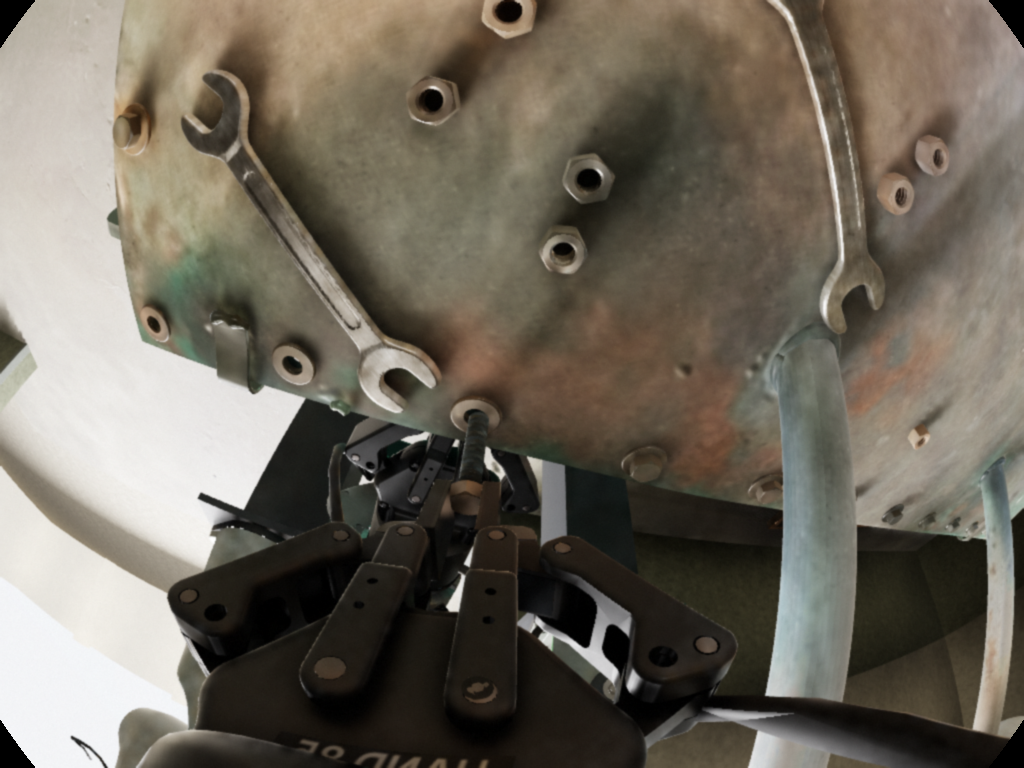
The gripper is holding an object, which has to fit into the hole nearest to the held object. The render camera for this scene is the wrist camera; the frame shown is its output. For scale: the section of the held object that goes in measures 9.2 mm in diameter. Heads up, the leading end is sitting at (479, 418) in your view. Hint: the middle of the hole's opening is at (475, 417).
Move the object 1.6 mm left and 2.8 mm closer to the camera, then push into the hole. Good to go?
No. That move goes the wrong way. Move the object 1.6 mm left and 2.8 mm farther from the camera. Then push it straight in.
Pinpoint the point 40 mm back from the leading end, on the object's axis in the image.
(468, 491)
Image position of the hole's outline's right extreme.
(487, 419)
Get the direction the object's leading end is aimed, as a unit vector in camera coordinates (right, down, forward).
[0.05, -0.64, 0.77]
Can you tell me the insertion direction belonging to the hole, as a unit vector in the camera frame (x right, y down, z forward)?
[0.06, -0.63, 0.78]
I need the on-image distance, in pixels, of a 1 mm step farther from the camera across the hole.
1.6
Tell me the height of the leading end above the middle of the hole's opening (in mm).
2.8 mm
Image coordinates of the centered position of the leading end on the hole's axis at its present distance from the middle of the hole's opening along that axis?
(474, 421)
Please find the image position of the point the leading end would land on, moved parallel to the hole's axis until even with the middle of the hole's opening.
(479, 413)
